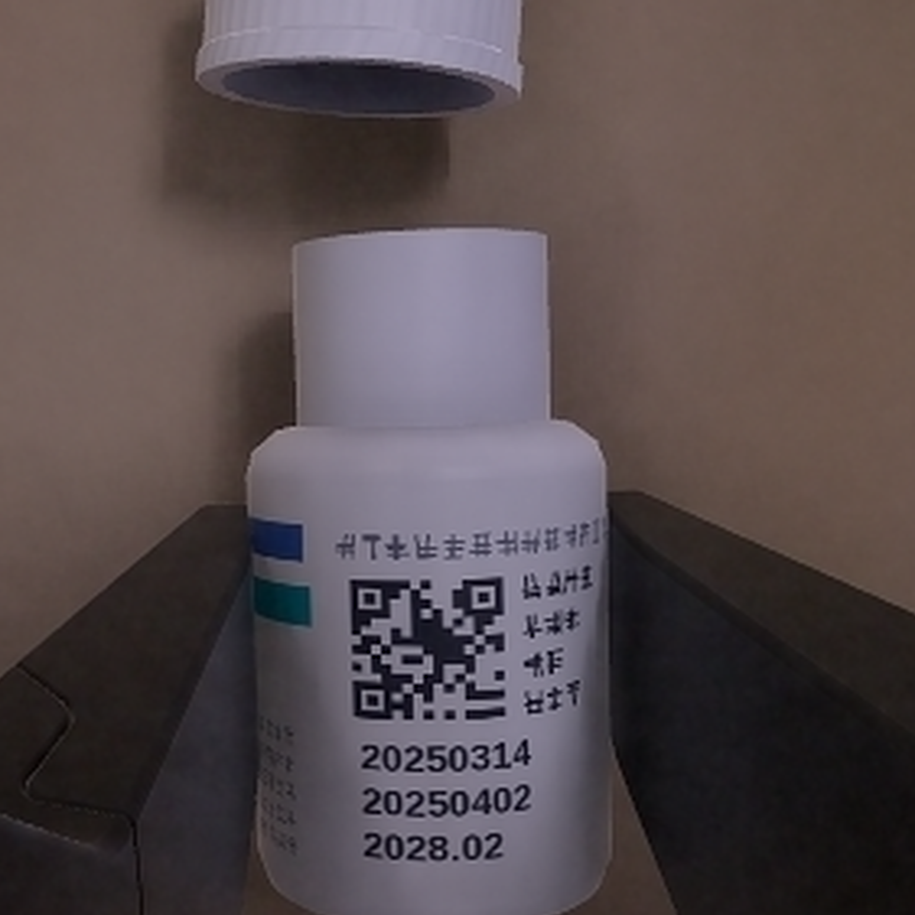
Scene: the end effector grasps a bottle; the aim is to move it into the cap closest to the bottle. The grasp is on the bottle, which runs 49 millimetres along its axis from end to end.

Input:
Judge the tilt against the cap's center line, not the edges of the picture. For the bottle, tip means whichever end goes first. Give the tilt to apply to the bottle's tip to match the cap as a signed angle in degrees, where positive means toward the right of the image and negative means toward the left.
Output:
+5.2°
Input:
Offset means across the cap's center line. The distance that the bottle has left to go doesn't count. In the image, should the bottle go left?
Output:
Yes
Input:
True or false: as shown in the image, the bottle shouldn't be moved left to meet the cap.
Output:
False
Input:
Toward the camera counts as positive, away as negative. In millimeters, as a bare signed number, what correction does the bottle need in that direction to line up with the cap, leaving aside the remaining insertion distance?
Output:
-3.1
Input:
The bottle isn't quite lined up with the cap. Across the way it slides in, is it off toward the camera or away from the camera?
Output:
toward
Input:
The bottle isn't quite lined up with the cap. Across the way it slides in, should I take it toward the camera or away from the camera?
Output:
away
